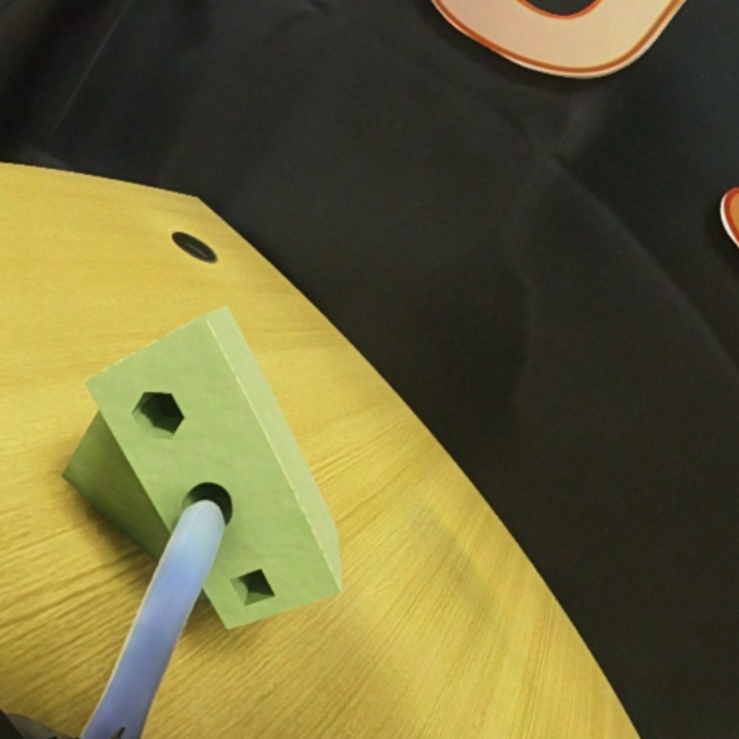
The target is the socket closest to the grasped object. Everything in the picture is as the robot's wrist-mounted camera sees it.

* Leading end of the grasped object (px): (206, 515)
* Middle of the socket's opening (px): (207, 506)
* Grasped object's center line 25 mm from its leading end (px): (186, 561)
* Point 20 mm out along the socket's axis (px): (195, 535)
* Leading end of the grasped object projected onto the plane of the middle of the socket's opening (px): (206, 513)
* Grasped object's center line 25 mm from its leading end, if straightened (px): (190, 553)
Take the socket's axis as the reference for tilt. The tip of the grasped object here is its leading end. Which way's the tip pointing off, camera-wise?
Toward the camera.
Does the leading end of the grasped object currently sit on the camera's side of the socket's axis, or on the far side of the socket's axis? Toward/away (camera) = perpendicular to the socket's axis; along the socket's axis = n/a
Far side
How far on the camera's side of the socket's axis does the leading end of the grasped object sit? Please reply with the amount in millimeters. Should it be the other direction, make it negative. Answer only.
-2.4
